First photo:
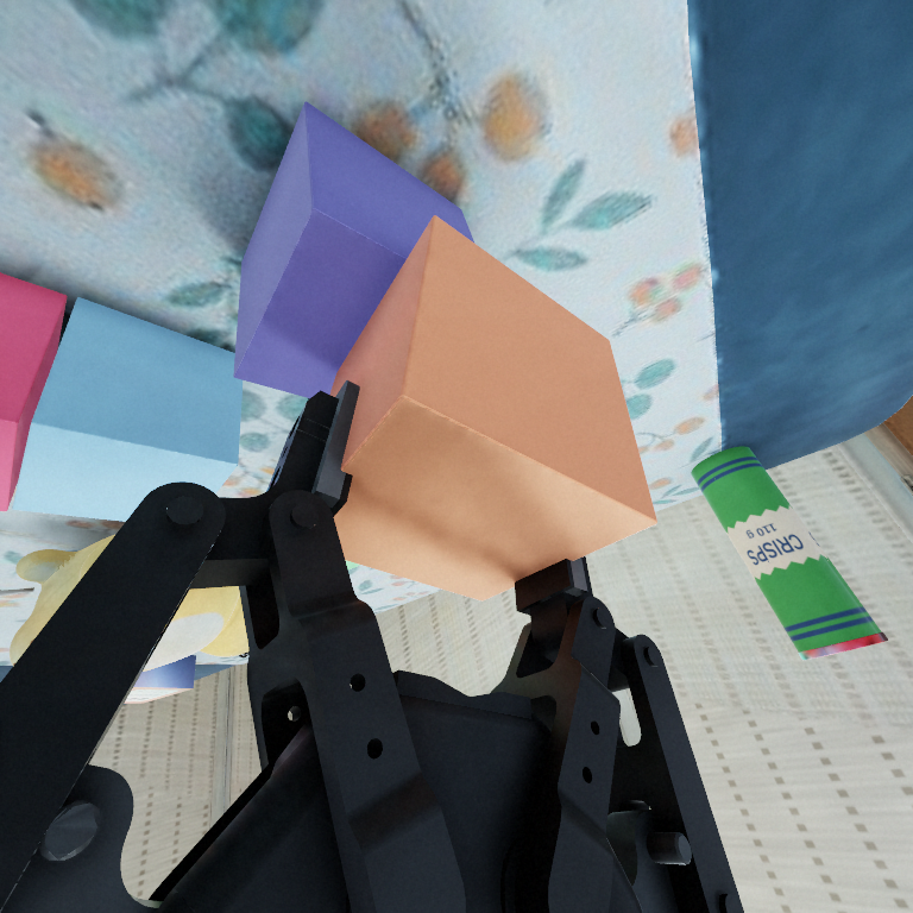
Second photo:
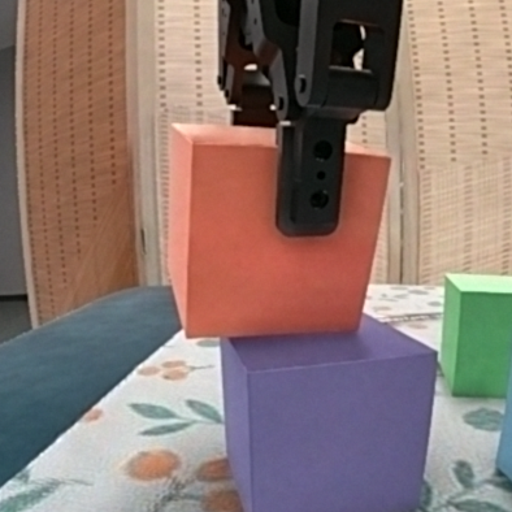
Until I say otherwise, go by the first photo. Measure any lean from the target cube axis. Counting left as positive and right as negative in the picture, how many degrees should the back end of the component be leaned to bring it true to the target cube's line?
-14.2°

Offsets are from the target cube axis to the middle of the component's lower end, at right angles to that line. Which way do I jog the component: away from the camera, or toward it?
toward

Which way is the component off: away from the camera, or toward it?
away

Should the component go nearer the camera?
Yes

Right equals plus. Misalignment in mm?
33.0 mm

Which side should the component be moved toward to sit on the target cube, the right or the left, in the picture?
left

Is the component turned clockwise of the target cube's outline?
No.

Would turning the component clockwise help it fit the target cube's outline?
Yes.

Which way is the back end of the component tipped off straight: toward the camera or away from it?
The back end is tipped toward the camera.

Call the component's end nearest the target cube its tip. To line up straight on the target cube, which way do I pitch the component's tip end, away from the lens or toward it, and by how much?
Toward the lens, 7.6°

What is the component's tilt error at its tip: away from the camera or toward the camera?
The tip is off by 7.6° away from the camera.
